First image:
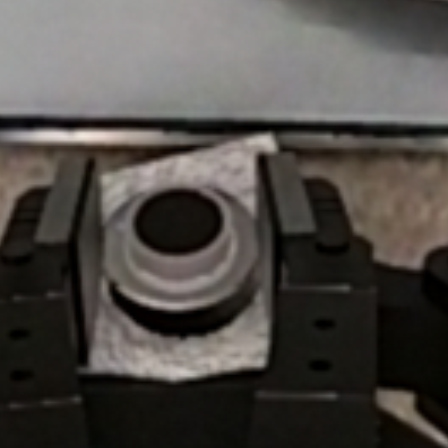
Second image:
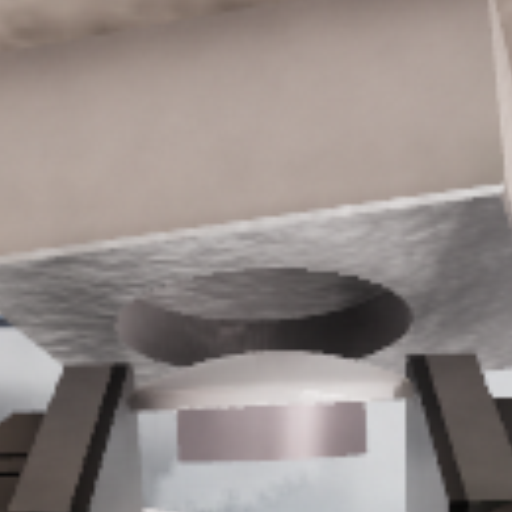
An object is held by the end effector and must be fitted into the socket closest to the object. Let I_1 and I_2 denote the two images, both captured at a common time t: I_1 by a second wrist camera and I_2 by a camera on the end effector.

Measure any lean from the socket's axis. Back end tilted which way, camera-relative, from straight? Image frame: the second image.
Away from the camera.
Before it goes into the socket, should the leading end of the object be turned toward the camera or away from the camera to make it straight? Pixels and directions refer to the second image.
away
